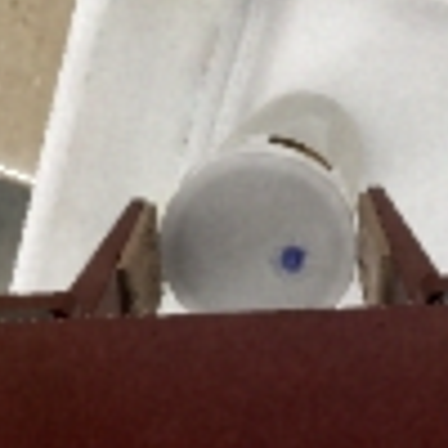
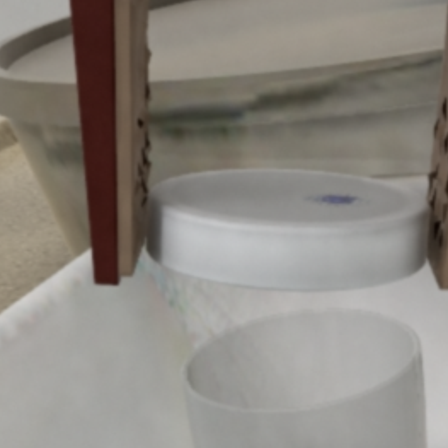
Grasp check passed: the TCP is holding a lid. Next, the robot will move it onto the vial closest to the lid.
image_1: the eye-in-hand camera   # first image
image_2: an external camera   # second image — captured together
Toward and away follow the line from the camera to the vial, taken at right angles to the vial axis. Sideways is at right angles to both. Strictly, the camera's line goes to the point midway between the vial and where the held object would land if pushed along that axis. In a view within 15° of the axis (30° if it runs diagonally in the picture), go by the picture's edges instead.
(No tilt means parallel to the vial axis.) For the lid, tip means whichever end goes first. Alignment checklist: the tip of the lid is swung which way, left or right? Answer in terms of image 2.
left
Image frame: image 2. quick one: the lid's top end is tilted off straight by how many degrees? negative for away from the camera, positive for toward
-4°
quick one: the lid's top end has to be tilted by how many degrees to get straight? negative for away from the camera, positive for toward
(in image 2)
+4°
